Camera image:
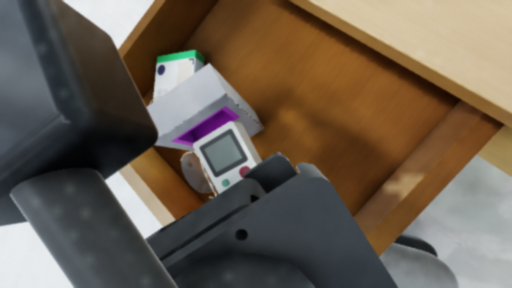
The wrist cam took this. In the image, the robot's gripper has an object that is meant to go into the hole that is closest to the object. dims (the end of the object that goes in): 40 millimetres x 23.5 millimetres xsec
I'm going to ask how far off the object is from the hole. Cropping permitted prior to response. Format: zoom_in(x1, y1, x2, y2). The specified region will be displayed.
zoom_in(140, 100, 260, 220)
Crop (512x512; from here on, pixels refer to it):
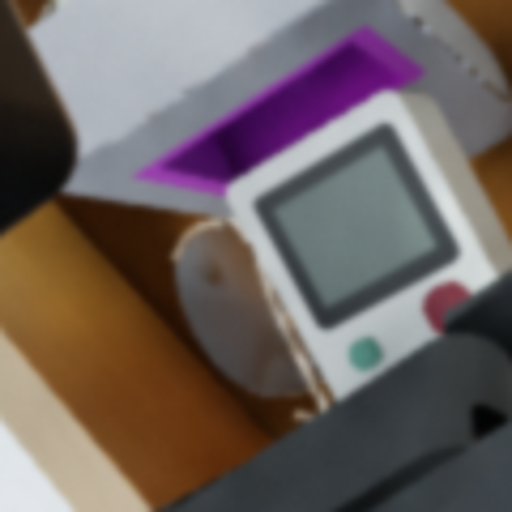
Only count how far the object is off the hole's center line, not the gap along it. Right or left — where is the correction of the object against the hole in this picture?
Left
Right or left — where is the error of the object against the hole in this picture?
Right
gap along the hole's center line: 0.0059 m
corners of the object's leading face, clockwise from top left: [222, 188], [391, 85], [426, 90], [277, 179]
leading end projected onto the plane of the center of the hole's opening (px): [316, 112]
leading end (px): [329, 137]
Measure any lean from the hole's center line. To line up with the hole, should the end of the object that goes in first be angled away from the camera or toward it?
away
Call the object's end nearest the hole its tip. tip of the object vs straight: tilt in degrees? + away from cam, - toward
-11°
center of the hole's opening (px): [289, 120]
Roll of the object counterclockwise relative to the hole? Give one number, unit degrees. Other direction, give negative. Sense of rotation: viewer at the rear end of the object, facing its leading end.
3
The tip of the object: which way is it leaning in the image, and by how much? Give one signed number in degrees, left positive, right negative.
2°
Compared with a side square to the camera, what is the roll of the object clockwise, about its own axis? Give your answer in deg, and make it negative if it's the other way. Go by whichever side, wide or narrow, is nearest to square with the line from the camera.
-20
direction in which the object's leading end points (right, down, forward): [-0.48, -0.88, 0.03]
